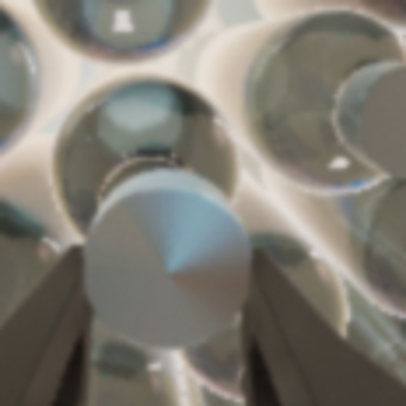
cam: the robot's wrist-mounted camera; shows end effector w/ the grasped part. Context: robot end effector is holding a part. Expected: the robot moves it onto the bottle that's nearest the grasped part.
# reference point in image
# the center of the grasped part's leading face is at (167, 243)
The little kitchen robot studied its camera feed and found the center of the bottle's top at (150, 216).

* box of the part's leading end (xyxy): [92, 169, 242, 312]
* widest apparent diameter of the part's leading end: 151 px
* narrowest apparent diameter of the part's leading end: 142 px
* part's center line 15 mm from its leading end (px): (167, 269)
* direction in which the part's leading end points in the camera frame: [-0.03, -0.04, 1.00]
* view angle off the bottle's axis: 15°
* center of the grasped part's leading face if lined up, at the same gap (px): (156, 260)
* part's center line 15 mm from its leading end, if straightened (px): (172, 270)
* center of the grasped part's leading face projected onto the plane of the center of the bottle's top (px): (159, 202)
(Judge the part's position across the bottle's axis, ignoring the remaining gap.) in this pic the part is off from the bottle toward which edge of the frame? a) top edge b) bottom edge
a
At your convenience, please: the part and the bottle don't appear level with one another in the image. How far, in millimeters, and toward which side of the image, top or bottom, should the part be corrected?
Toward the bottom, 3.4 mm
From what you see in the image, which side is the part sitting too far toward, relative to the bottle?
The right
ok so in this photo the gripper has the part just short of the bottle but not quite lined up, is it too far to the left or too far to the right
too far to the right
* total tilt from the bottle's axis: 3°
